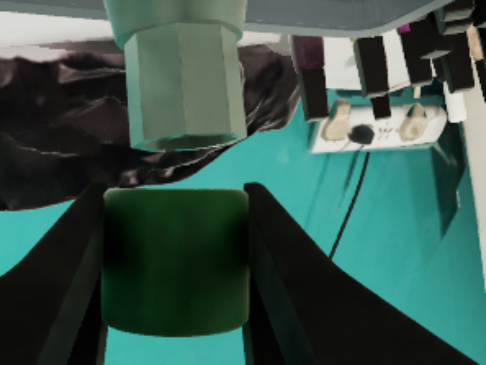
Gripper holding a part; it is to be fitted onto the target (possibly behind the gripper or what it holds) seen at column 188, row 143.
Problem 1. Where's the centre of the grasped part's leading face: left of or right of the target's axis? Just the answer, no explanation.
Left
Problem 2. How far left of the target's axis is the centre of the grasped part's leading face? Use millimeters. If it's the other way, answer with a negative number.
+3
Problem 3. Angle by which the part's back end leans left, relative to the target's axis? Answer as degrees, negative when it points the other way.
+5
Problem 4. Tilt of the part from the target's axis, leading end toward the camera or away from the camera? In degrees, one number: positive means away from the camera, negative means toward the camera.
-4
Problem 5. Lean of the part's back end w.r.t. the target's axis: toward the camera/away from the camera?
Away
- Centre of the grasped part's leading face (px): [176, 188]
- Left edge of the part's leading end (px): [103, 187]
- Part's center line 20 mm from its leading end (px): [174, 313]
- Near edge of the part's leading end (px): [174, 188]
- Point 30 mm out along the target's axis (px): [205, 334]
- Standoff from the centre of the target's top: 7 mm
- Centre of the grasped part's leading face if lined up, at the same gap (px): [192, 186]
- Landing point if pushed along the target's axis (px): [172, 146]
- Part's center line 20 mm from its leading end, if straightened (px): [186, 314]
